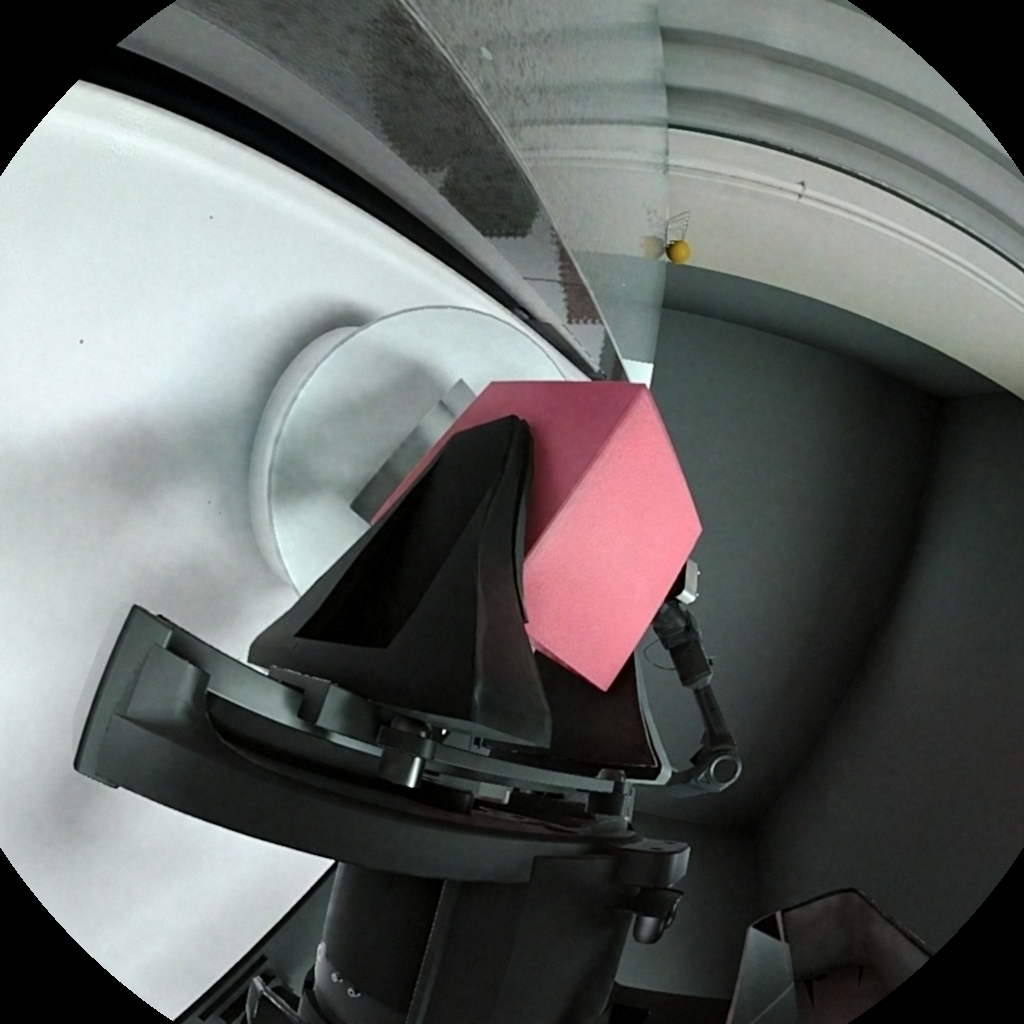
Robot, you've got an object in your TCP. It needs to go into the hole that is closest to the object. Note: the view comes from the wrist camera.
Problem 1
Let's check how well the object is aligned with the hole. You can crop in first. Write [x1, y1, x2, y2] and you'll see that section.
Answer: [280, 230, 760, 710]
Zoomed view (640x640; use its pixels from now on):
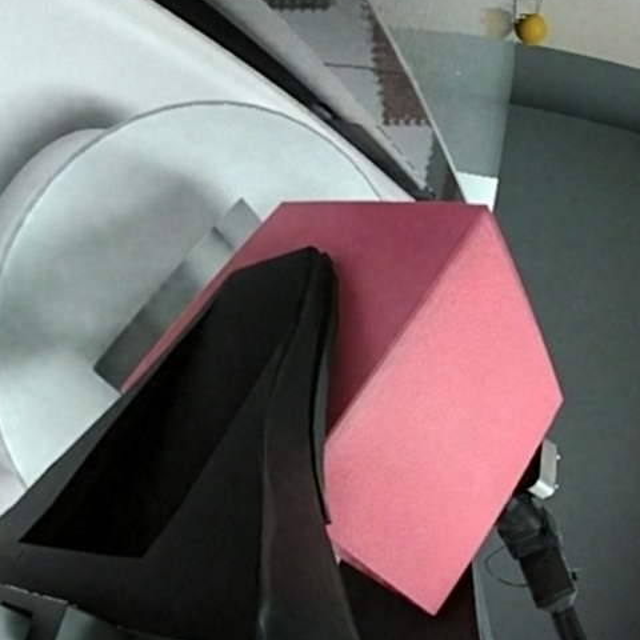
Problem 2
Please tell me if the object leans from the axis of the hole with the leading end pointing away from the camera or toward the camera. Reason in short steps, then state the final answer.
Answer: If it were straight, the object would be seen about 34° from end-on
It's seen about 38° from end-on
Its tail end leans 38 - 34 = 4° away from the camera, so its leading end points toward the camera
Final answer: toward
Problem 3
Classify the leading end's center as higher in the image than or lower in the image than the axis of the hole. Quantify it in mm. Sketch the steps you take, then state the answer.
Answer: Leading end at (274, 365), hole at (240, 350)
Gap along the axis ≈ 18.8 mm
Pushed straight in, it lands at (239, 354)
Its miss has a component of 3.8 px down in the image
Scale that way ≈ 3.51 px/mm
Offset = 3.8 / 3.51 = 1.1 mm
Final answer: lower, 1.1 mm
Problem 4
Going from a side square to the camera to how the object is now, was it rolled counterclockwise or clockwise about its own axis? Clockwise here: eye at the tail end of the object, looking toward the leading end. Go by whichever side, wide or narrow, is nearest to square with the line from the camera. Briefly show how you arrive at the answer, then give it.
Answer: Across its leading end, its midline runs from (203, 458) to (340, 281)
Square to the camera, that would run from (237, 474) to (313, 256)
So it's rolled about 23° clockwise
Final answer: clockwise
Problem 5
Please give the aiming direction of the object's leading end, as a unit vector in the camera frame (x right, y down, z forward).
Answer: [-0.63, -0.22, 0.75]
